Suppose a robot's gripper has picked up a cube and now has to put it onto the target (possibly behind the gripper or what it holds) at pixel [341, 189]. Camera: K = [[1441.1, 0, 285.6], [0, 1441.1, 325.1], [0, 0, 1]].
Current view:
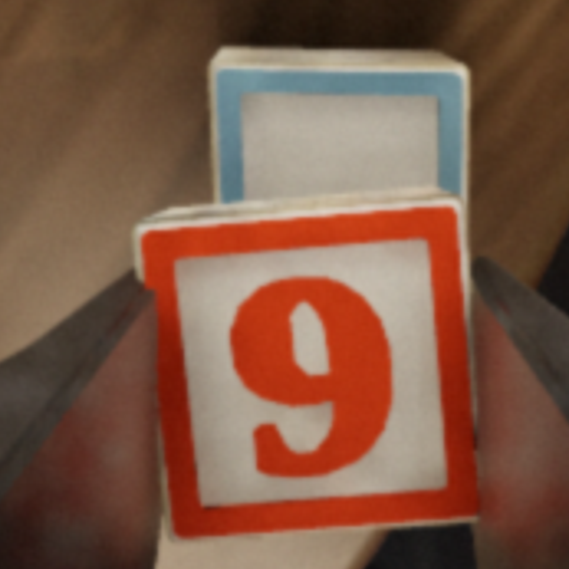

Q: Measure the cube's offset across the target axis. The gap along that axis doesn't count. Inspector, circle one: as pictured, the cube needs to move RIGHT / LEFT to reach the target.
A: Right
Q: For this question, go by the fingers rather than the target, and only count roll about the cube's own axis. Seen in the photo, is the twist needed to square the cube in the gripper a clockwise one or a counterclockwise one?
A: It's a clockwise twist.
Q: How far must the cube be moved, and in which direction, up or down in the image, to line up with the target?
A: 13.1 mm up
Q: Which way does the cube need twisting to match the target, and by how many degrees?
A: Clockwise, 5°
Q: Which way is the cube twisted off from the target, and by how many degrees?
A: Counterclockwise, 5°
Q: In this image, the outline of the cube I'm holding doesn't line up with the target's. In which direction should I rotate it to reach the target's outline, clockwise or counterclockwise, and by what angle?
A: Clockwise, 5°.
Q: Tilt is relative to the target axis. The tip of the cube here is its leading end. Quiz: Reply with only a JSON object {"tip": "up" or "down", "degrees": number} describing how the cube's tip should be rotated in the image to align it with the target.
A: {"tip": "up", "degrees": 7}
